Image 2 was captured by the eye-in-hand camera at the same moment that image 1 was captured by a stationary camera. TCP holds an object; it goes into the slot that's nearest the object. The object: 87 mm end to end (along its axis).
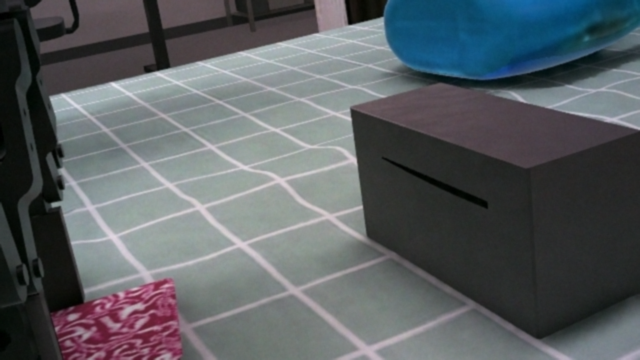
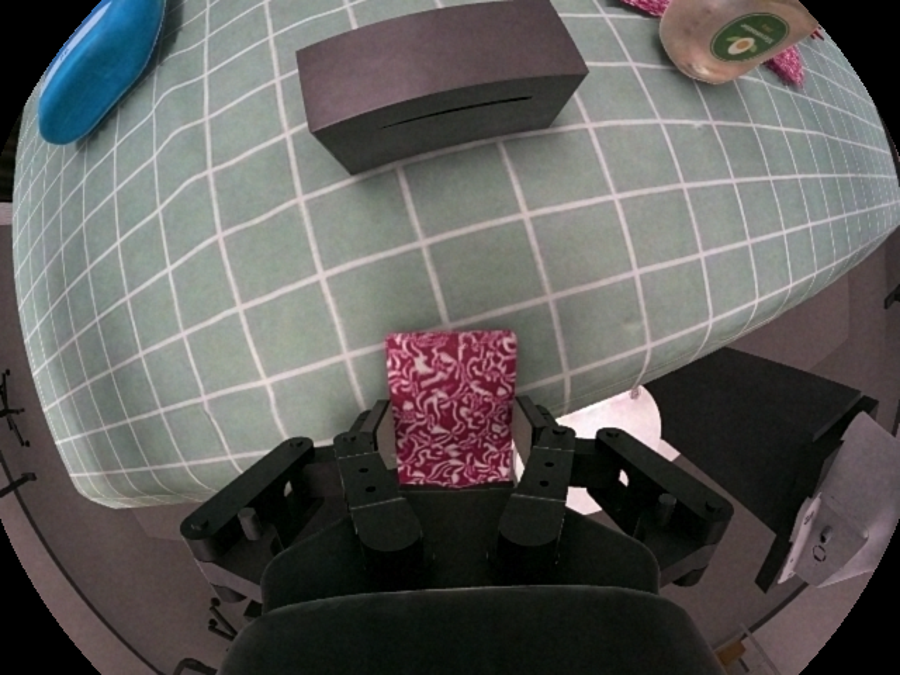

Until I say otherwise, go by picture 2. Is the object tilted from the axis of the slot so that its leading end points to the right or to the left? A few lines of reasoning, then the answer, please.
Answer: Leading end at (450,331)
50 mm back along its center line: (453,434)
If it were straight, that would be at (480,435)
The difference has a component of 26.3 px to the left
At about 2.13 px/mm, that's 26.3 / 2.13 = 12.3 mm
Its rear end leans asin(12.3 / 50) = 14° that way, so its leading end points to the right
Answer: Right
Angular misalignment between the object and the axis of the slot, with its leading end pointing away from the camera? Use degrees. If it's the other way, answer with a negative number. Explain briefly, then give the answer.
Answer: If it were straight, the object would be seen about 99° from end-on
It's seen about 104° from end-on
Its rear end leans 104 - 99 = 5° further from the camera, so its leading end points nearer to the camera
Answer: -5
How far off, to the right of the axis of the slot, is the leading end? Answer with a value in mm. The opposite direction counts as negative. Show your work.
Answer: Leading end at (450,331), slot at (456,109)
Gap along the axis ≈ 80.4 mm
Pushed straight in, it lands at (400,153)
Its miss has a component of 66.7 px to the left
Scale that way ≈ 2.56 px/mm
Offset = 66.7 / 2.56 = 26.1 mm
Answer: -26.1
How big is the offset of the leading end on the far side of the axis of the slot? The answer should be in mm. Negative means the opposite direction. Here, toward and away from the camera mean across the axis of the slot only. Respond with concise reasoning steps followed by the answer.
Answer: Picture 2: leading end at (450,331), slot at (456,109)
Picture 1: leading end at (178,313), slot at (429,180)
Let g be the gap along the axis, d the offset away from picture 2's camera, and s the offset to the right in picture 2
s ≈ -26.1 mm
In picture 2 it looks 81.8 mm out along the axis: 0.89 g + 0.46 d + 0.05 s = 81.8
In picture 1 it looks 15.7 mm across the axis (down is positive): 0.94 d + 0.33 s = 15.7
Solving: g = 80.0 mm, d = 25.9 mm
Answer: 25.9
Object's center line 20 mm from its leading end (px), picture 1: (114,333)
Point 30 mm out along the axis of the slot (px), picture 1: (345,207)
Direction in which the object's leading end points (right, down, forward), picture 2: [-0.03, -0.97, -0.25]
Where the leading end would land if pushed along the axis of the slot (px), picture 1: (398,238)
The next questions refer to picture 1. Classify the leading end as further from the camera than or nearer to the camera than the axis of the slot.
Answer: Further
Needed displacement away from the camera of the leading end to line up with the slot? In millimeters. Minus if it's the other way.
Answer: -33.7
